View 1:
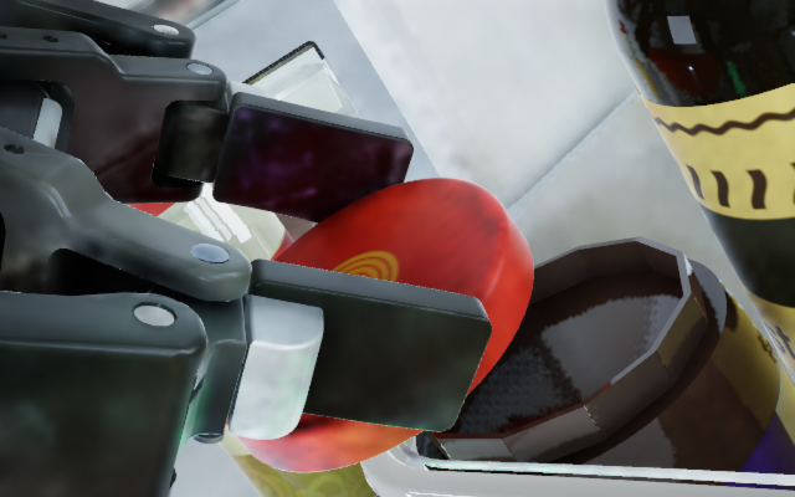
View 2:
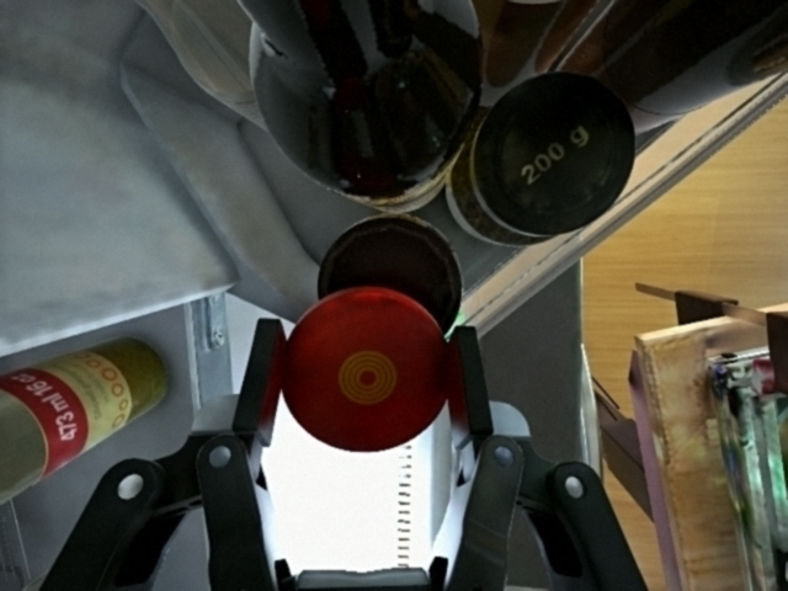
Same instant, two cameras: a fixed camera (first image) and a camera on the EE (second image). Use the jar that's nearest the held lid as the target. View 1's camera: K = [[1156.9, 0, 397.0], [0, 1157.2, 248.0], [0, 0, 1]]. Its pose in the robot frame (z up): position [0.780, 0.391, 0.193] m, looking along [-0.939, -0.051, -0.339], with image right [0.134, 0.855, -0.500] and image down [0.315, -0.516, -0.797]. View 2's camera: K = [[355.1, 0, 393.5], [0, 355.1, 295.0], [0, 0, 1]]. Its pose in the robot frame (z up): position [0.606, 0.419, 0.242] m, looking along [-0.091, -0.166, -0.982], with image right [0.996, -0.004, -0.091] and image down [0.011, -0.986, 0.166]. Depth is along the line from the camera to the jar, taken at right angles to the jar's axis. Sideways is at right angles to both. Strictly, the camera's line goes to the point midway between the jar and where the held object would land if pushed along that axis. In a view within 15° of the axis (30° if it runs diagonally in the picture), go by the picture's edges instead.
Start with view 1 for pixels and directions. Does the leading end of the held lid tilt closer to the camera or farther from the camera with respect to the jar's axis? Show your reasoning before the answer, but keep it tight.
If it were straight, the held lid would be seen about 67° from end-on
It's seen about 58° from end-on
Its tail end leans 67 - 58 = 9° closer to the camera, so its leading end points farther from the camera
Final answer: Farther
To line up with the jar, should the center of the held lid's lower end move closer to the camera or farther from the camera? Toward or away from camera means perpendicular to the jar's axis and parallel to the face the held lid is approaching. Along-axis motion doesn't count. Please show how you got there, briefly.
Leading end at (379, 333), jar at (544, 330)
Gap along the axis ≈ 13.7 mm
Pushed straight on, it lands at (416, 389)
Its miss has a component of 17.9 px farther from the camera
Scale that way ≈ 2.43 px/mm
Offset = 17.9 / 2.43 = 7.4 mm
Final answer: Closer
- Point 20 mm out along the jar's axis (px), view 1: (493, 243)
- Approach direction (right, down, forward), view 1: [0.50, 0.80, 0.34]
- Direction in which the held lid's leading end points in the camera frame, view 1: [0.51, 0.71, 0.49]
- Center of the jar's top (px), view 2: (386, 294)
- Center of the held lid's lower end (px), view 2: (367, 365)
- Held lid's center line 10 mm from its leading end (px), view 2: (367, 376)
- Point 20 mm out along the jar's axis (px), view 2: (380, 303)
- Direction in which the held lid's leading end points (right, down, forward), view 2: [-0.08, -0.21, 0.97]
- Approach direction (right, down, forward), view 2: [0.09, -0.17, 0.98]
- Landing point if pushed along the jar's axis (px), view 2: (372, 354)
